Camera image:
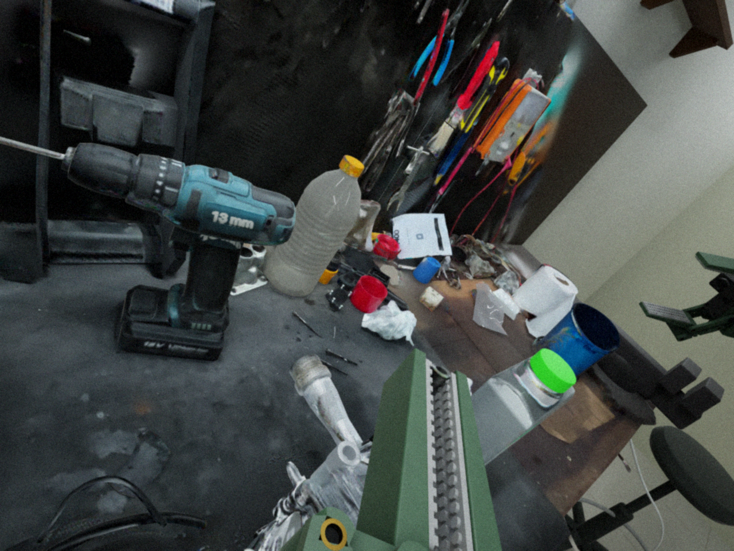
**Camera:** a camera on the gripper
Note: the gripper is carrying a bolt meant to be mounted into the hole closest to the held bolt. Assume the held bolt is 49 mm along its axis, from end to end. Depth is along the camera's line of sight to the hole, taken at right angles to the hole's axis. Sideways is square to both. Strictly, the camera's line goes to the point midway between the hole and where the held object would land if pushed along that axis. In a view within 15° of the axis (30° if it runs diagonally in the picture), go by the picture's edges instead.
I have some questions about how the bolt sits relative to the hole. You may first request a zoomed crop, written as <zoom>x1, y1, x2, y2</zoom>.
<zoom>310, 390, 410, 490</zoom>
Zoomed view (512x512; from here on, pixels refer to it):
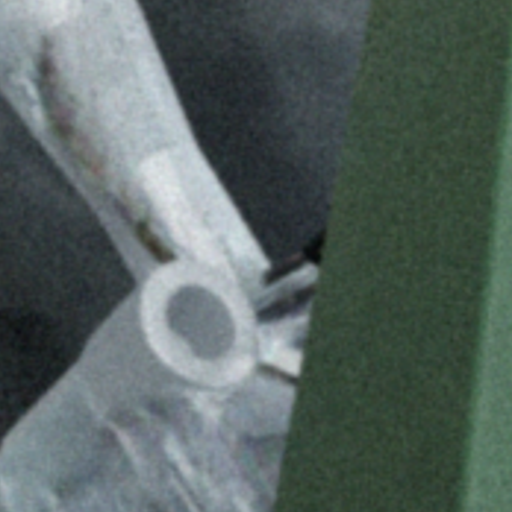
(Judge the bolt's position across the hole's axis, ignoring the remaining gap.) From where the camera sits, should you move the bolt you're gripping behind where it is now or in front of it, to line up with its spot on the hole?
In front
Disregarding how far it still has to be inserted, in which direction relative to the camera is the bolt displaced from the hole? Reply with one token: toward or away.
away
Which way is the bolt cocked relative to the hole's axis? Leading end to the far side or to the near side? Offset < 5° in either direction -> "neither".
neither
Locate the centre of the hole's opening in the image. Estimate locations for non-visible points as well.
(201, 320)
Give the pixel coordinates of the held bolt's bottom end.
(327, 264)
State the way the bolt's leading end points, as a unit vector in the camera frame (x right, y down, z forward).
[-0.50, 0.72, 0.47]
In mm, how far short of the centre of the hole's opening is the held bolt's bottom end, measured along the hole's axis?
12.3 mm
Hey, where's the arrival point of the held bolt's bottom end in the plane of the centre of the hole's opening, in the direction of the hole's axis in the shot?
(256, 338)
